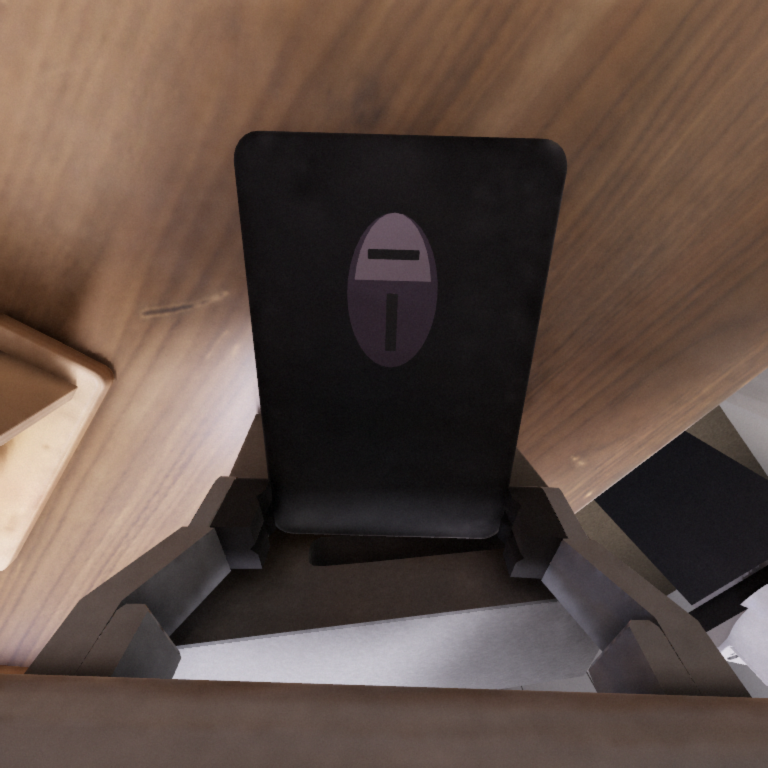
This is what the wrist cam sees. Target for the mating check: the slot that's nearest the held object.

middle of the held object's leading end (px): (387, 533)
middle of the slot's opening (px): (426, 541)
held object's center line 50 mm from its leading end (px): (392, 374)
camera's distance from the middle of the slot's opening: 11.4 cm
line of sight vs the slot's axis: 39°
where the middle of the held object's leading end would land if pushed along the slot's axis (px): (386, 546)
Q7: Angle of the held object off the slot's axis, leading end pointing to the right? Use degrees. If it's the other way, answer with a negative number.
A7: 1
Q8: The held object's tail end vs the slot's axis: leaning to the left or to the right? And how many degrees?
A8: left, 1°
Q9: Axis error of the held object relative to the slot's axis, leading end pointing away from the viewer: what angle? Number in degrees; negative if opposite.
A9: -6
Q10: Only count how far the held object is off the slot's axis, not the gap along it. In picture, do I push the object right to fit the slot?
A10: Yes
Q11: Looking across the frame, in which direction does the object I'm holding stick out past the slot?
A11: To the left.
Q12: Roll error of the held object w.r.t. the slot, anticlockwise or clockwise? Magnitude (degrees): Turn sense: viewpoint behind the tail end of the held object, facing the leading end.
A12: clockwise, 8°
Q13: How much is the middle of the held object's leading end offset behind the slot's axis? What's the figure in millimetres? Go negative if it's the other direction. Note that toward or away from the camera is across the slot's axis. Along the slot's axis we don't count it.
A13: -3.5
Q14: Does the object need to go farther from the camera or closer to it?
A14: Farther from the camera, by 3.5 mm.
